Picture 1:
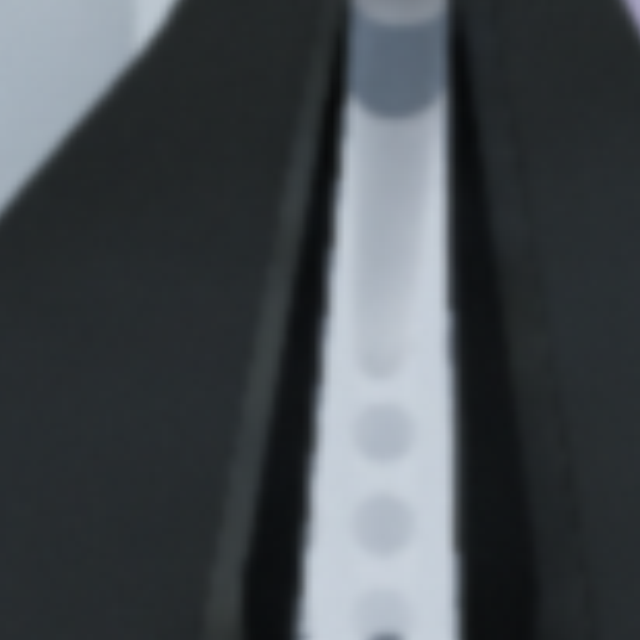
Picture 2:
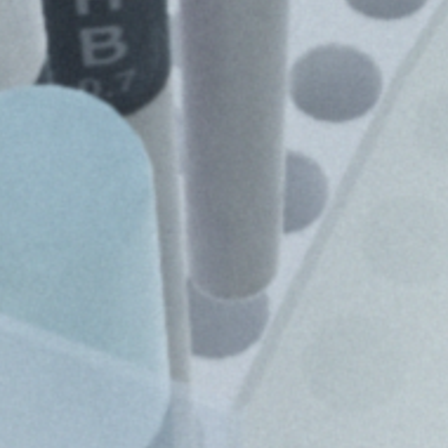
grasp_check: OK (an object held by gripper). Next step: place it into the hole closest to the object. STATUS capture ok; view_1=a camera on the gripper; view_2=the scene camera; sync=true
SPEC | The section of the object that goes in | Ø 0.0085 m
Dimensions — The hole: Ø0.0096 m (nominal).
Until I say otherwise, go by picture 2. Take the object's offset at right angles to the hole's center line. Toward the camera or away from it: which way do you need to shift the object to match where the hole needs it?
Toward
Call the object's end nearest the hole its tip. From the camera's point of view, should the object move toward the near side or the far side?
Toward the near side.
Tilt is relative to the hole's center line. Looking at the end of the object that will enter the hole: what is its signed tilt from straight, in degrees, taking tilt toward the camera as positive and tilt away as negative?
5.9°
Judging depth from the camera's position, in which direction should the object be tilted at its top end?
Toward the camera's position
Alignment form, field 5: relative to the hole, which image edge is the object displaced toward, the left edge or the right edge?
Right edge
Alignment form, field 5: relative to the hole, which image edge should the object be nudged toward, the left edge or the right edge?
Left edge
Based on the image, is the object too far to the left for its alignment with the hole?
No
